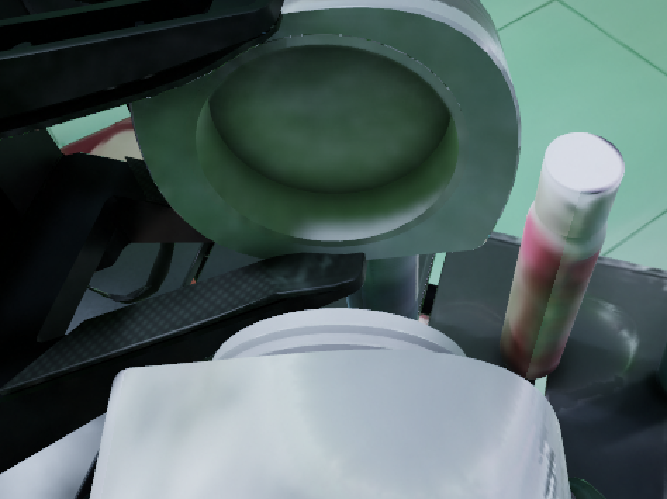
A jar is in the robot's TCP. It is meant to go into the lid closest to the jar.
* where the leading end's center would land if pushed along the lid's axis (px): (345, 242)
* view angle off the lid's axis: 42°
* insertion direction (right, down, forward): [0.03, -0.68, 0.73]
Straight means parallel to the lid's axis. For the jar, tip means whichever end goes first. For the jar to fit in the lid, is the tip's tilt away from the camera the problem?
No
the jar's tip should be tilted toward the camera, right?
no
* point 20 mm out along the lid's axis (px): (319, 262)
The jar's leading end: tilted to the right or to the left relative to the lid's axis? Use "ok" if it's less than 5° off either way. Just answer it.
ok
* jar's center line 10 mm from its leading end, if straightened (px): (338, 449)
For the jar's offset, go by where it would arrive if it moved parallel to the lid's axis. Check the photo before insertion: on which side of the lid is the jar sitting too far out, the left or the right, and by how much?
The right, 4 mm
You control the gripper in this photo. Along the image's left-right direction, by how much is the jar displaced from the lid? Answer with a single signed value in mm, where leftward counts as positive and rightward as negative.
-4 mm
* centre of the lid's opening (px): (326, 155)
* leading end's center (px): (340, 379)
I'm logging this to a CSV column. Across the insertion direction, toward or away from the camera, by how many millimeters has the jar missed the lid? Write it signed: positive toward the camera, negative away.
-19
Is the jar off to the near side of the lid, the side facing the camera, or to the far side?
far
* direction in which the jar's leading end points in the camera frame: [0.01, -0.72, 0.70]
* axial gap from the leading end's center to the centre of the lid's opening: 25 mm
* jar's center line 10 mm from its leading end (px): (339, 451)
